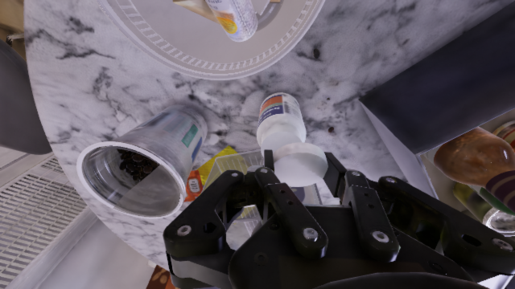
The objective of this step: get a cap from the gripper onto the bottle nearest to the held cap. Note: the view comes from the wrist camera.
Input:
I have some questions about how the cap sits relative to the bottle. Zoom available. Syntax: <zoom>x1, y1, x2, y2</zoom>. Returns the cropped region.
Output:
<zoom>250, 90, 380, 220</zoom>
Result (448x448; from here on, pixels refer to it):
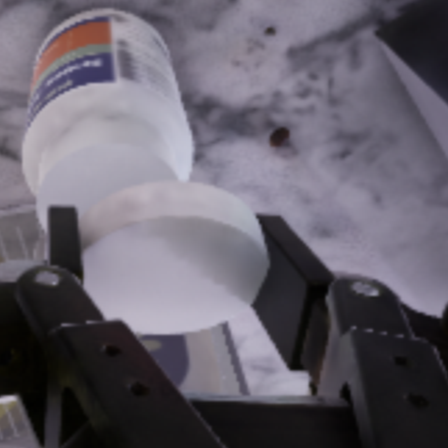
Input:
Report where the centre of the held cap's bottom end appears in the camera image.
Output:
[163, 246]
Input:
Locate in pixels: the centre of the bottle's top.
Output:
[109, 207]
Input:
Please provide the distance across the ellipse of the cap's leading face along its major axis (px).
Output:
193 px
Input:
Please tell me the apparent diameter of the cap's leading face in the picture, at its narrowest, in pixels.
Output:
121 px
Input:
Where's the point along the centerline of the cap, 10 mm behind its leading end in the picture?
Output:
[167, 279]
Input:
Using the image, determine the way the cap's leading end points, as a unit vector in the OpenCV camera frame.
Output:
[0.05, -0.71, 0.70]
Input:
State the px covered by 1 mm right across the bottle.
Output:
3.6
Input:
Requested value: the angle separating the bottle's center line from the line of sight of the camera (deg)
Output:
35 deg
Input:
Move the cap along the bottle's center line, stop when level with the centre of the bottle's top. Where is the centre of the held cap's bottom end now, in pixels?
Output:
[155, 200]
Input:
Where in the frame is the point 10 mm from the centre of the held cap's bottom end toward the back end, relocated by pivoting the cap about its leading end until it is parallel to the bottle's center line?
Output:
[167, 273]
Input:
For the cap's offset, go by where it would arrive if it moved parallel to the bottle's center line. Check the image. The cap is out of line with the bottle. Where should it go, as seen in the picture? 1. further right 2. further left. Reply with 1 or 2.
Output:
2
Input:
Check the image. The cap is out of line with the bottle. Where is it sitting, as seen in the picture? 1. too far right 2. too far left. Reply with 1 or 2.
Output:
1
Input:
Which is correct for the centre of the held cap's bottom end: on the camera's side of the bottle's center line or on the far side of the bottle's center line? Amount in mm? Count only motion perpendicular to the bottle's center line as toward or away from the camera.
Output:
Camera's side, 0.7 mm
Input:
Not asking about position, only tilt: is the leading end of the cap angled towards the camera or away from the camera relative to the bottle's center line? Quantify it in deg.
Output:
Towards, 12 deg
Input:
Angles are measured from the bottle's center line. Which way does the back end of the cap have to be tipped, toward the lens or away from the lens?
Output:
Toward the lens
